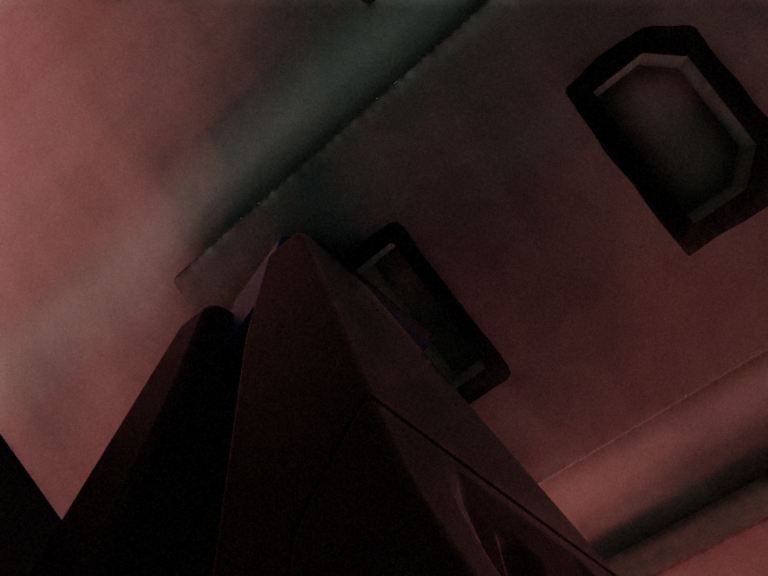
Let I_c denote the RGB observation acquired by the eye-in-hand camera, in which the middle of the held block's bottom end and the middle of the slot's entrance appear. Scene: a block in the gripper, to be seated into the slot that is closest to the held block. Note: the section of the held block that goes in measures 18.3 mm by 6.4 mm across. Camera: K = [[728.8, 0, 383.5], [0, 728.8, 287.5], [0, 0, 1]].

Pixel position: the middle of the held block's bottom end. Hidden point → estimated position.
[363, 308]

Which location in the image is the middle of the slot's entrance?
[415, 321]

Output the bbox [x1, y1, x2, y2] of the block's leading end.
[294, 241, 434, 374]

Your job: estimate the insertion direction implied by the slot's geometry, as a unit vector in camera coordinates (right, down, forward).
[0.29, -0.17, 0.94]

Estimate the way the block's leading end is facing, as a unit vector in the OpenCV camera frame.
[0.27, -0.18, 0.94]

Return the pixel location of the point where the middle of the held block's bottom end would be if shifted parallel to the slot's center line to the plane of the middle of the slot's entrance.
[365, 306]

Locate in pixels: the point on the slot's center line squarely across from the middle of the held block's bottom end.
[413, 323]

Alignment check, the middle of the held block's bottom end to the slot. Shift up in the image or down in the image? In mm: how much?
Down, 1.5 mm

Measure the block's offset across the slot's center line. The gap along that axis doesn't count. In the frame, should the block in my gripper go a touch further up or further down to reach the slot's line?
down

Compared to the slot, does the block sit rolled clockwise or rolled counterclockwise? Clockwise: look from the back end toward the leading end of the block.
Counterclockwise

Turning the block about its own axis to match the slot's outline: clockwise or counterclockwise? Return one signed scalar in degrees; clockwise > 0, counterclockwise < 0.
13.1

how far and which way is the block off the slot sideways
6.6 mm left

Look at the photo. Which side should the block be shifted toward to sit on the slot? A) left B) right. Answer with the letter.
B
